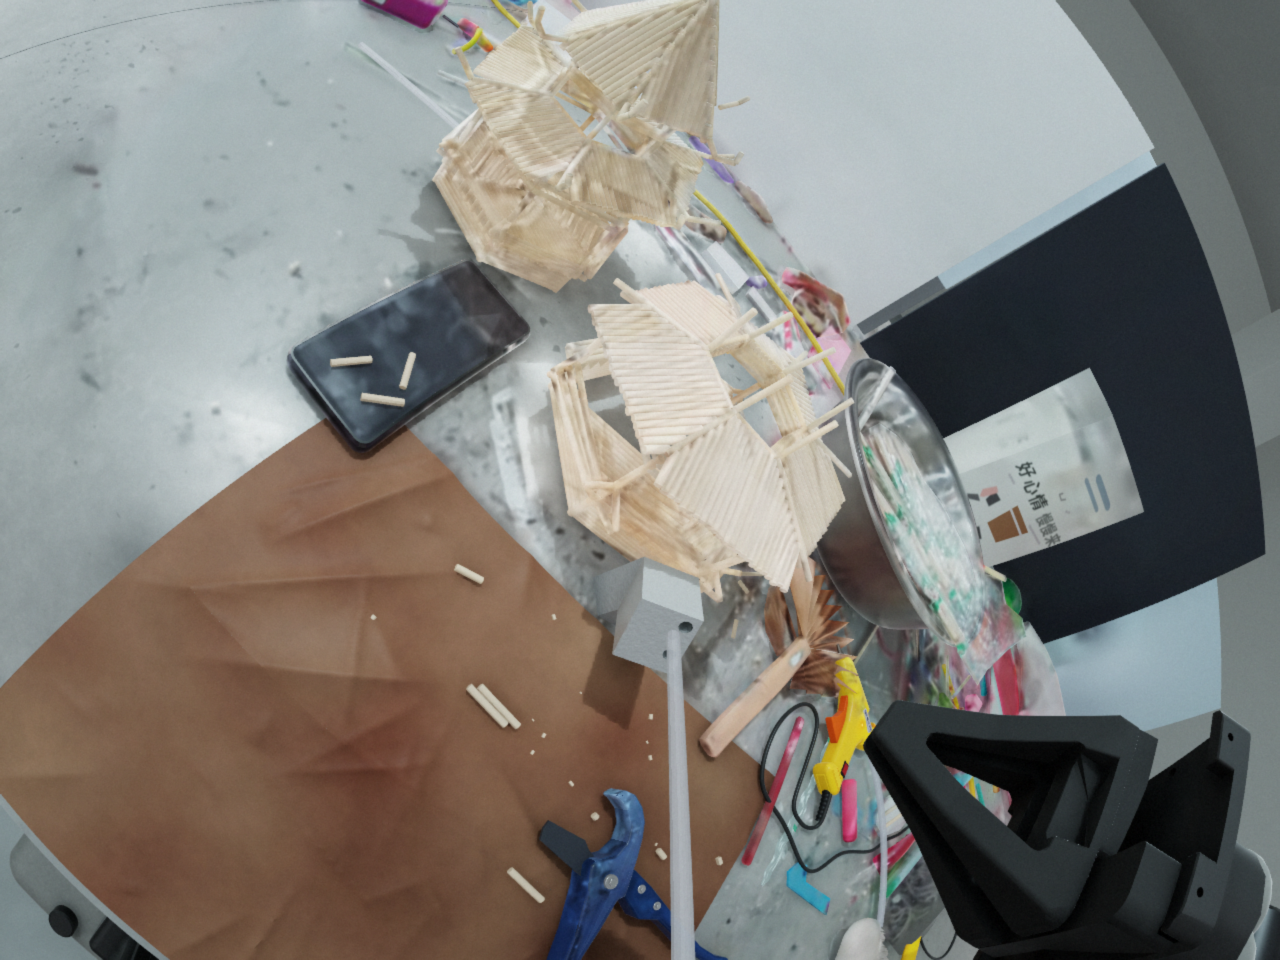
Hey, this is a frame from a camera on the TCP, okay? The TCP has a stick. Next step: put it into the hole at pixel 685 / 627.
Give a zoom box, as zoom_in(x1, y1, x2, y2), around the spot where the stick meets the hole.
zoom_in(630, 600, 730, 700)
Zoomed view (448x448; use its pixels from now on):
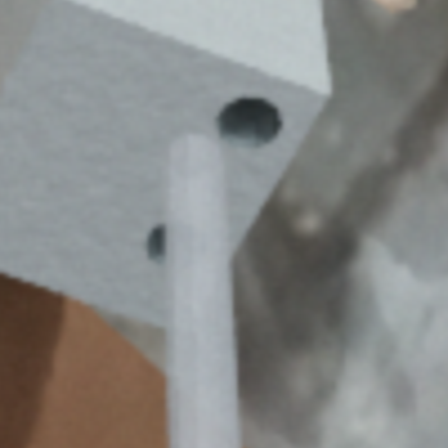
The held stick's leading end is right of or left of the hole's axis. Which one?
Left
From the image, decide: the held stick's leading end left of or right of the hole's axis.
Left
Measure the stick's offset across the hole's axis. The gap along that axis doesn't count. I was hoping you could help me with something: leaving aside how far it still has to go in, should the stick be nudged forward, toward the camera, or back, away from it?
back
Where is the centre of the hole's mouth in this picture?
(249, 123)
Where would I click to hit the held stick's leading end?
(193, 157)
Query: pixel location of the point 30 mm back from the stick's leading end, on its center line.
(200, 324)
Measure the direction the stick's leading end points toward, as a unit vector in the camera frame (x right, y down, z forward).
[0.03, -0.35, 0.94]
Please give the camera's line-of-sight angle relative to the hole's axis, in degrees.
36°
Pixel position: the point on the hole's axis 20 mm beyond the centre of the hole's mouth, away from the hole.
(255, 224)
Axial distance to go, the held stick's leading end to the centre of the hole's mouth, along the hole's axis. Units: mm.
11.2 mm
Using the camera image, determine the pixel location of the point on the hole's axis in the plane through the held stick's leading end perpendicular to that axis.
(252, 178)
